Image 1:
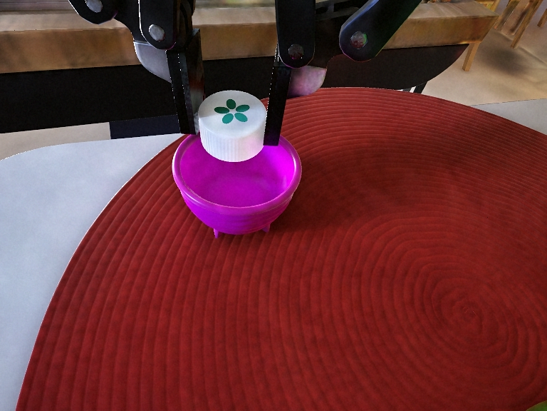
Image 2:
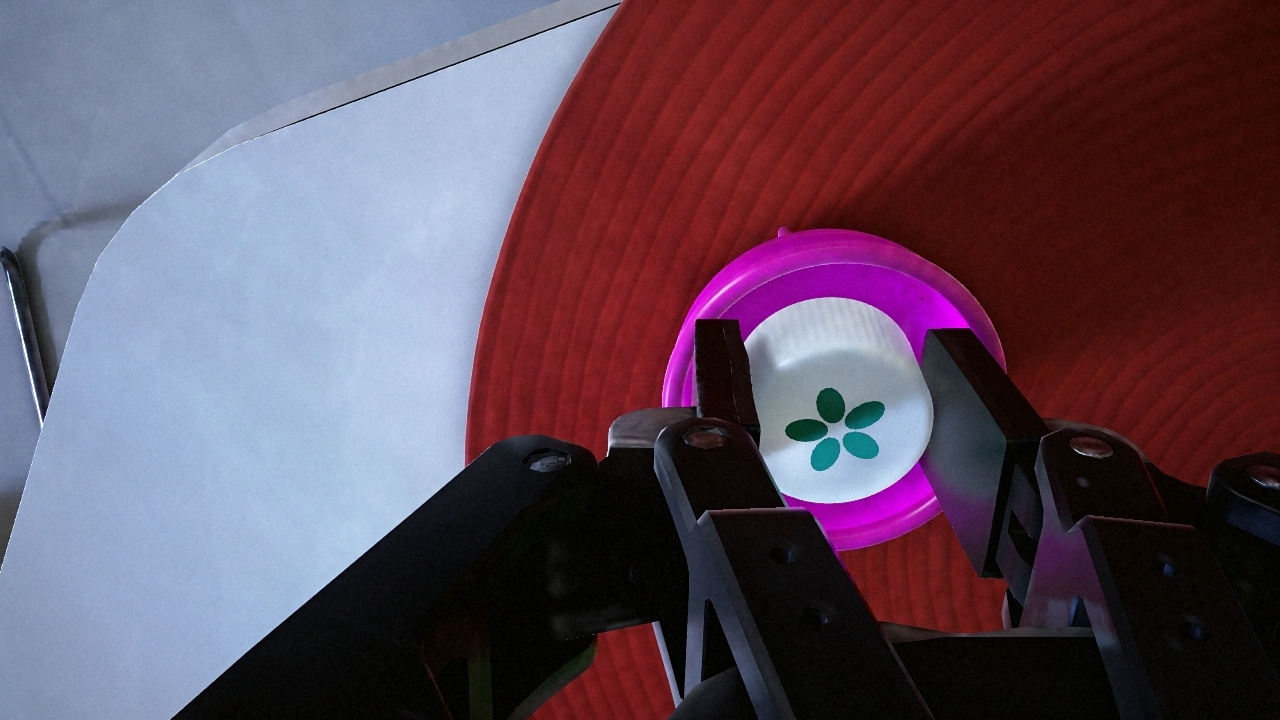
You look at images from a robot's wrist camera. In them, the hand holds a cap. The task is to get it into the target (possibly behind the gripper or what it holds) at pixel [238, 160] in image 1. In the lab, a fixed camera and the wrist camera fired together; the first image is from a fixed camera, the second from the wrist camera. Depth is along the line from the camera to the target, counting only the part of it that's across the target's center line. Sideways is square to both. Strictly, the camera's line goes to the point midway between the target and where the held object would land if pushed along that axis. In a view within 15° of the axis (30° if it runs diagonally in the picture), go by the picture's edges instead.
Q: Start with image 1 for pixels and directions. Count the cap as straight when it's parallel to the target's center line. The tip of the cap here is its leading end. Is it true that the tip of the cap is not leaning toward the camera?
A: Yes

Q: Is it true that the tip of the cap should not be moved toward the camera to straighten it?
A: No

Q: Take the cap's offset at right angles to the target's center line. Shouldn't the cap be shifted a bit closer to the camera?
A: Yes

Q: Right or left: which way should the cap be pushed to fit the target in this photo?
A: It should be pushed to the right.

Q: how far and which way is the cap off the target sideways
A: 2.3 mm left

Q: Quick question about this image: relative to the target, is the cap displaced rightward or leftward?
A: It's displaced leftward.
